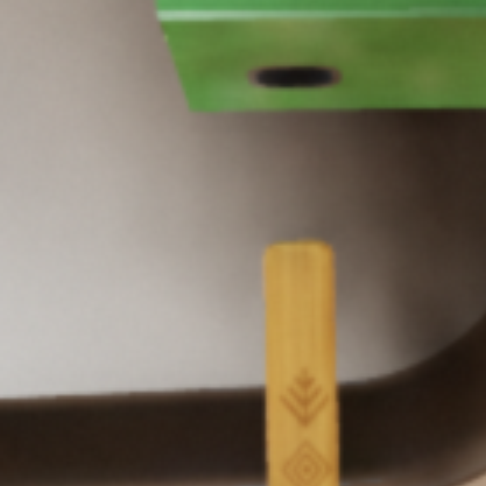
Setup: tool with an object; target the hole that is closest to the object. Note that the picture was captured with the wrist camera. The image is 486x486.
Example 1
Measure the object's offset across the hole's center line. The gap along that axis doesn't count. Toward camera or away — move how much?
3.4 mm away from the camera.
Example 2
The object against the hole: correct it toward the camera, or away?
away
